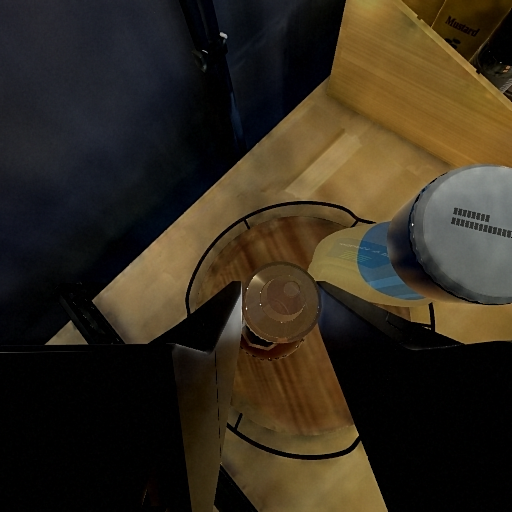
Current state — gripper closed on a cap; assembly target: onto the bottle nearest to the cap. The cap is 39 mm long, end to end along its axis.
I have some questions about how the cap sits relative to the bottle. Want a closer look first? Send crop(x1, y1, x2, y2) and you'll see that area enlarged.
crop(220, 220, 380, 380)
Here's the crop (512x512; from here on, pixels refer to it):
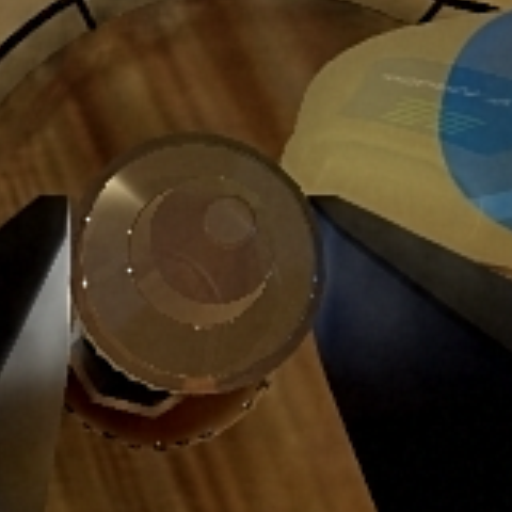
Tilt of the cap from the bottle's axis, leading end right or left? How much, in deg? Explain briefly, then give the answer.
Leading end at (182, 272)
30 mm back along its center line: (215, 236)
If it were straight, that would be at (174, 280)
The difference has a component of 40.9 px right
At about 10.24 px/mm, that's 40.9 / 10.24 = 4.0 mm
Its tail end leans asin(4.0 / 30) = 8° that way, so its leading end points left
=> 8 degrees left
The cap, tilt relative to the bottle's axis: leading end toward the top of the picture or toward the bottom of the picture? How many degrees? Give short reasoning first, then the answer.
Leading end at (182, 272)
30 mm back along its center line: (215, 236)
If it were straight, that would be at (174, 280)
The difference has a component of 43.4 px toward the top of the picture
At about 10.34 px/mm, that's 43.4 / 10.34 = 4.2 mm
Its tail end leans asin(4.2 / 30) = 8° that way, so its leading end points toward the bottom of the picture
=> 8 degrees down
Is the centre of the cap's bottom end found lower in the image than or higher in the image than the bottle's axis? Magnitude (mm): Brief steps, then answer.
Leading end at (182, 272), bottle at (139, 333)
Gap along the axis ≈ 18.9 mm
Pushed straight on, it lands at (185, 269)
Its miss has a component of 63.9 px toward the top of the picture
Scale that way ≈ 6.63 px/mm
Offset = 63.9 / 6.63 = 9.6 mm
=> 9.6 mm higher
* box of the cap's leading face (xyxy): [67, 161, 297, 393]
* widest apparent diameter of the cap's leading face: 235 px
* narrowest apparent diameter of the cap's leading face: 227 px
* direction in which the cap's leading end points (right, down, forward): [-0.03, 0.30, 0.95]
